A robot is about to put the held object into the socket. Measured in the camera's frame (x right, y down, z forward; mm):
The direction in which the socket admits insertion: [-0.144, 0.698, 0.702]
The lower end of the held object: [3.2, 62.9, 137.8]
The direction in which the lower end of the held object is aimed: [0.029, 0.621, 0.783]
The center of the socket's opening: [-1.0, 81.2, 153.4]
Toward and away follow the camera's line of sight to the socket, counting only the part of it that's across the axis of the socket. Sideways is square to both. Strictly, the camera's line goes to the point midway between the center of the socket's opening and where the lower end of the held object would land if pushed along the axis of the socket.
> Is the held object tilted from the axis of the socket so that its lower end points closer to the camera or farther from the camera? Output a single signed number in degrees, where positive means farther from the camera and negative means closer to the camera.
10.0

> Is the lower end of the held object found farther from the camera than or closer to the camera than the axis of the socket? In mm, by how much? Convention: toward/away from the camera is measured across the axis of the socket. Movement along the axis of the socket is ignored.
Farther, 2 mm

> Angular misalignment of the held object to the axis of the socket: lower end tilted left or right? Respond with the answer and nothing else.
Right
